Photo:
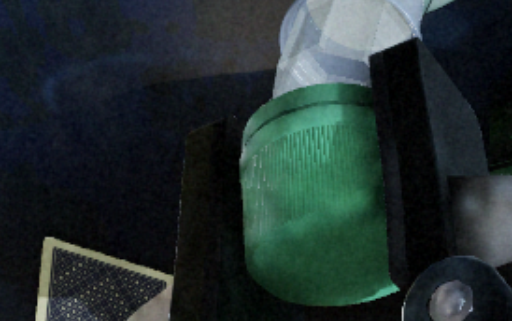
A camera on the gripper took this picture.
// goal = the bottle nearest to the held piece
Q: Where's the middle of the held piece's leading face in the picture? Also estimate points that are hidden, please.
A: x=327, y=135
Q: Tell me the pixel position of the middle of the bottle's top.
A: x=334, y=99
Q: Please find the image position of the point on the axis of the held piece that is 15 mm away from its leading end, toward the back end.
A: x=336, y=225
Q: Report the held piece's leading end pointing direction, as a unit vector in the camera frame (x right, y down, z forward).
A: [-0.09, -0.71, 0.70]
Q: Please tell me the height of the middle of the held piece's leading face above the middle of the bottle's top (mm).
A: 9.1
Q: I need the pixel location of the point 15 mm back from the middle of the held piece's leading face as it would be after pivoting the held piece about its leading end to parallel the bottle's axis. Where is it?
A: x=307, y=206
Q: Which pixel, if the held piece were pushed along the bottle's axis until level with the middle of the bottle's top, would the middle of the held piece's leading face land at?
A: x=338, y=99
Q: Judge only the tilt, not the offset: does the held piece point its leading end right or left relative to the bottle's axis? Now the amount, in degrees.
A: 18.0° left
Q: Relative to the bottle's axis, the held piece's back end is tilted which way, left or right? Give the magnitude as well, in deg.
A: 18.0° right
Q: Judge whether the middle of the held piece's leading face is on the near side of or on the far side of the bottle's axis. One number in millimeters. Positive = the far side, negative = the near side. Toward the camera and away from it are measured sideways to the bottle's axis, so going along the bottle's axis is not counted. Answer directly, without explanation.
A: -0.2
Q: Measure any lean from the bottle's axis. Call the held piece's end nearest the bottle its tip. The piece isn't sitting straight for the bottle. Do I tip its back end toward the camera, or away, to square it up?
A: Toward
